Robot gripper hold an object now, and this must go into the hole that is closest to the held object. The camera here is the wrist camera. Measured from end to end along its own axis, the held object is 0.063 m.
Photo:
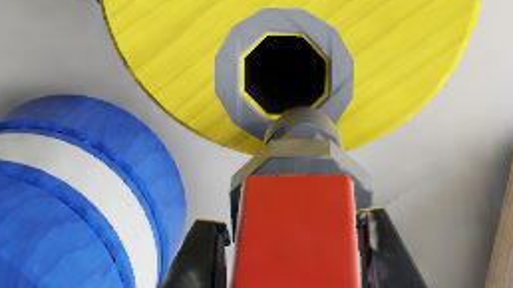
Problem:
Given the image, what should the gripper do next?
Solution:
Swing the object's tail end 8° to the left and 9° toward the viewer, pivoting on its leading end. Move the object 6 mm to the left and 6 mm toward the viewer. Then slide it straight in.
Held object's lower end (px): (303, 132)
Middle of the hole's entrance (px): (284, 77)
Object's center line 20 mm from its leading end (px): (301, 202)
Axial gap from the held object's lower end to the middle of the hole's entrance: 4 mm
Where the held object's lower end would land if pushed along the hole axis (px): (305, 125)
